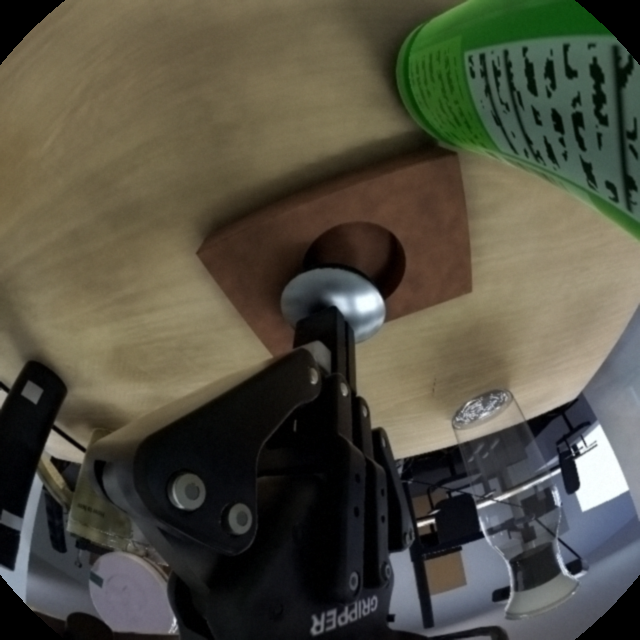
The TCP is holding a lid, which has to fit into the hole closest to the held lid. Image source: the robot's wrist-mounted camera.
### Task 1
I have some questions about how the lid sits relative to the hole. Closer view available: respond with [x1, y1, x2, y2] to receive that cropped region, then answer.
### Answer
[190, 140, 450, 400]
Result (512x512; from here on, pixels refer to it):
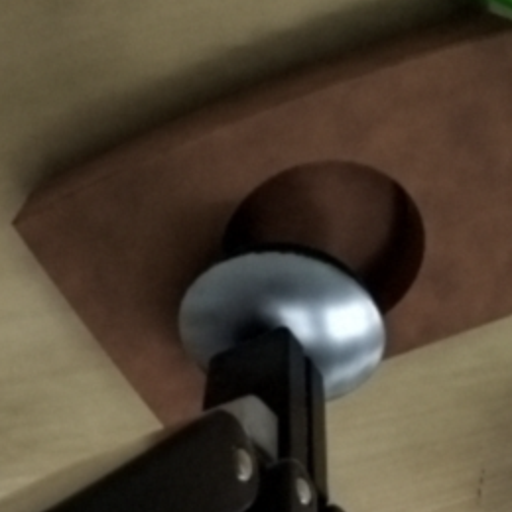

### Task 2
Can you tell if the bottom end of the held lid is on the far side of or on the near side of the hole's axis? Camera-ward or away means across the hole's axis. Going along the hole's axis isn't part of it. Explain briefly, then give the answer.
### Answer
Leading end at x=284, y=316, hole at x=325, y=257
Gap along the axis ≈ 6.0 mm
Pushed straight in, it lands at x=281, y=302
Its miss has a component of 33.0 px to the far side
Scale that way ≈ 3.2 px/mm
Offset = 33.0 / 3.2 = 10.3 mm
Answer: Far side

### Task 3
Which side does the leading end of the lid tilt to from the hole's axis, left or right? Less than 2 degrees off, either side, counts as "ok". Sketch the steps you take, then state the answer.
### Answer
Leading end at x=284, y=316
10 mm back along its center line: x=279, y=344
If it were straight, that would be at x=288, y=341
The difference has a component of 9.8 px left
At about 4.16 px/mm, that's 9.8 / 4.16 = 2.4 mm
Its back end leans asin(2.4 / 10) = 14° that way, so its leading end points right
Answer: Right

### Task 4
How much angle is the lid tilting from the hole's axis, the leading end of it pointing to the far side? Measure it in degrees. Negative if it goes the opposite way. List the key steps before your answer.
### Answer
Leading end at x=284, y=316
10 mm back along its center line: x=279, y=344
If it were straight, that would be at x=288, y=341
The difference has a component of 0.6 px to the far side
At about 3.16 px/mm, that's 0.6 / 3.16 = 0.2 mm
Its back end leans asin(0.2 / 10) = 1° that way, so its leading end points to the near side
Answer: -1

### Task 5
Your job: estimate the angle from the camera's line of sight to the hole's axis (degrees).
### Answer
33

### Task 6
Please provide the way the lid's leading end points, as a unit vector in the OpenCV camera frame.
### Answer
[0.15, -0.71, 0.69]

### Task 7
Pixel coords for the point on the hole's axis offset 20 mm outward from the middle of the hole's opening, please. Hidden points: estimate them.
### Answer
x=341, y=304

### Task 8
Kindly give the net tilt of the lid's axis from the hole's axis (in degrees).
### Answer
14
